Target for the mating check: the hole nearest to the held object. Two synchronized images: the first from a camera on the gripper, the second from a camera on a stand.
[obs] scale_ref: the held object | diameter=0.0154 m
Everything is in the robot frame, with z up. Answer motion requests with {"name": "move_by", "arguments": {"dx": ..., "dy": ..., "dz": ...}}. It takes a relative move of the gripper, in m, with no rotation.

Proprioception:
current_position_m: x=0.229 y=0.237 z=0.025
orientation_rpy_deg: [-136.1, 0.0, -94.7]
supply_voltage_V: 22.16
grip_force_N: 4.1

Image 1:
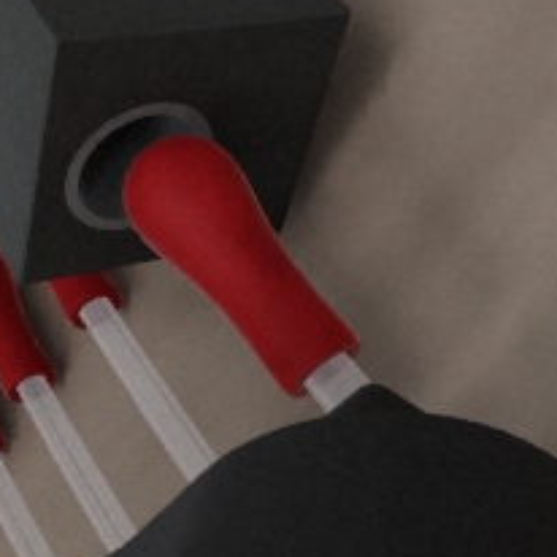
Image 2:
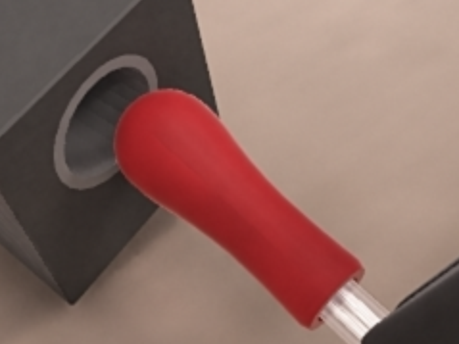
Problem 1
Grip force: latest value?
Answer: 4.1 N
